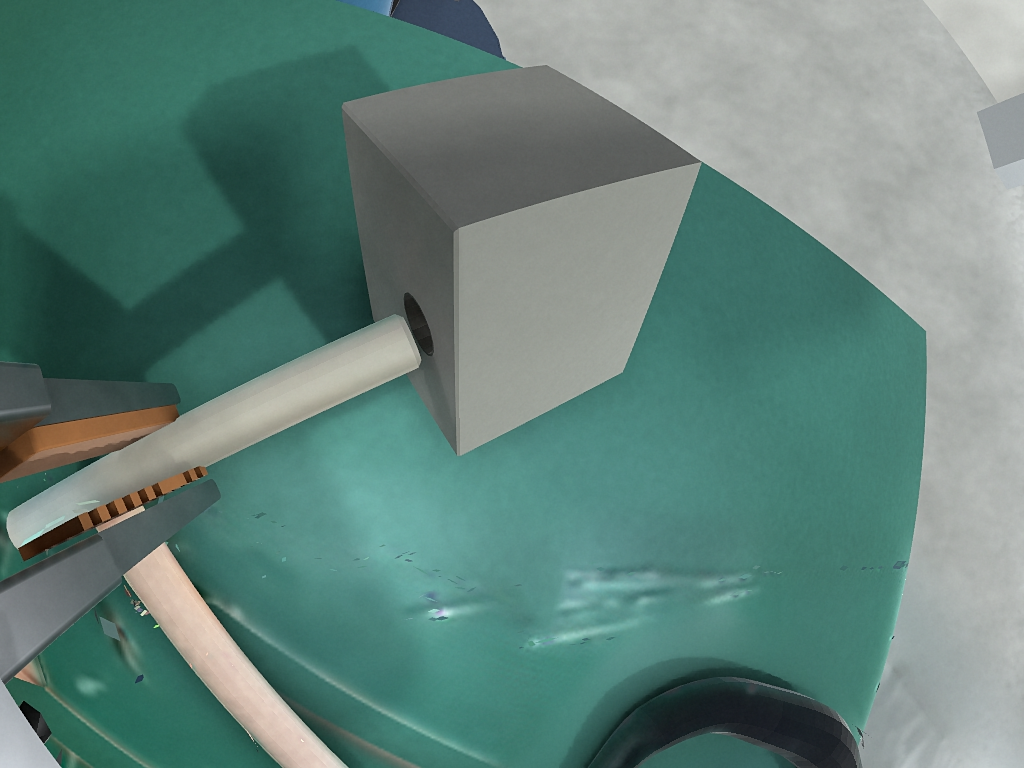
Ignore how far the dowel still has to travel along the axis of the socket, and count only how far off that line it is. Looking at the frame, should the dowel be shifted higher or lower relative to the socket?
Higher
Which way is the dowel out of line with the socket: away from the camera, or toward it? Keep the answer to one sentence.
It is out of line away from the camera.
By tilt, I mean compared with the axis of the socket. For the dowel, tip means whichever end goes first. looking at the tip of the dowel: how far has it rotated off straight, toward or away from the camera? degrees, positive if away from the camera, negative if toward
-9°
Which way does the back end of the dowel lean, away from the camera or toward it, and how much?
Away from the camera, 9 degrees.
